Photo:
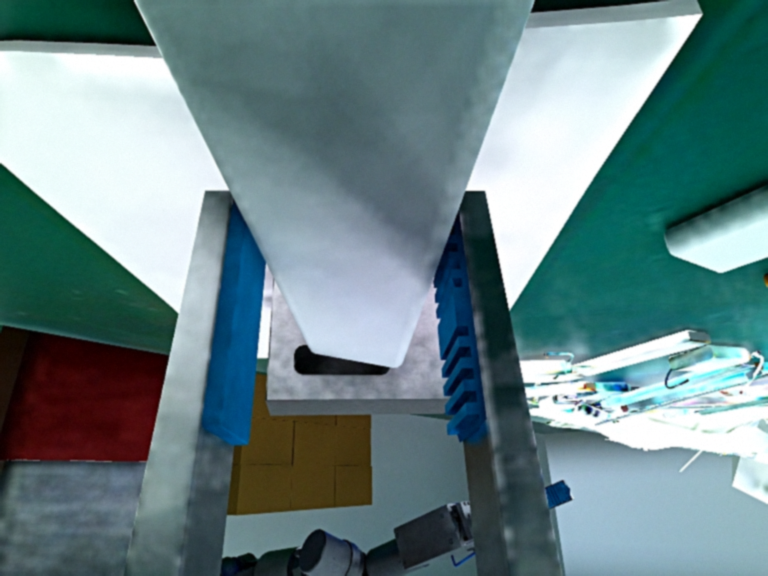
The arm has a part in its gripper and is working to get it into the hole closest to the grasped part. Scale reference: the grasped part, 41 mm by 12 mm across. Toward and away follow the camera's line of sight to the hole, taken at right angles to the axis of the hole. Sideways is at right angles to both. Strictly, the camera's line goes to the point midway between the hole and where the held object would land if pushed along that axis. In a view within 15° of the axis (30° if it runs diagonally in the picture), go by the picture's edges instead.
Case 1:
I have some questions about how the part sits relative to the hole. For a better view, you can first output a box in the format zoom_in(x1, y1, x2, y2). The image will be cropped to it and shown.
zoom_in(190, 150, 520, 480)
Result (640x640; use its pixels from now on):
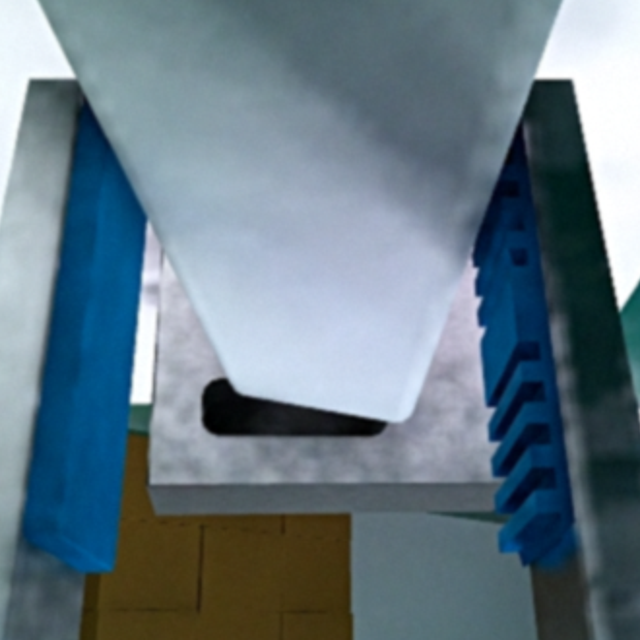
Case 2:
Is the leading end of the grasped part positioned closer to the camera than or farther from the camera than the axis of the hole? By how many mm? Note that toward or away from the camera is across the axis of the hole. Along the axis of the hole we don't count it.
Farther, 5.2 mm
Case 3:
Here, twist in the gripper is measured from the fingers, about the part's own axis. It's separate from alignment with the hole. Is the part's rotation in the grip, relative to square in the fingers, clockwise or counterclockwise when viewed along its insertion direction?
Clockwise
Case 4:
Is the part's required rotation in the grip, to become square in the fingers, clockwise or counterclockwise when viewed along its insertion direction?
Counterclockwise
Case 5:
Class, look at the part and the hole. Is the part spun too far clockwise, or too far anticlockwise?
clockwise
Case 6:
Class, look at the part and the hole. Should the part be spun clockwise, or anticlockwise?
anticlockwise
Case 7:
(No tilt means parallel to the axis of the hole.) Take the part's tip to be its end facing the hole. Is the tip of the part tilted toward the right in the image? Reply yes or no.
yes
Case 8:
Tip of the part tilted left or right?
Right
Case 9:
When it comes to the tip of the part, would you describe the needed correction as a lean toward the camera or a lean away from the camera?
Toward
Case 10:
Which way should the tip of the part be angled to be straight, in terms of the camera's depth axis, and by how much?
Toward the camera, 5°
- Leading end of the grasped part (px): x=323, y=381
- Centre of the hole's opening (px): x=296, y=407
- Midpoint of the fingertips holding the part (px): x=307, y=144
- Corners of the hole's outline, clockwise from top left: x=202, y=377, x=387, y=380, x=389, y=436, x=200, y=435
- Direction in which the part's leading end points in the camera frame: [-0.04, 0.35, 0.93]
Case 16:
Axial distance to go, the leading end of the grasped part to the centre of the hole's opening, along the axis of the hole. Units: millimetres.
Can't tell exactly when looking along the axis: roughly 1 to 22 mm. A side view would help.
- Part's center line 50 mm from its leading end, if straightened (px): x=360, y=301
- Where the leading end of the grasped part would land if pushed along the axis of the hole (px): x=318, y=392
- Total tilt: 9 degrees
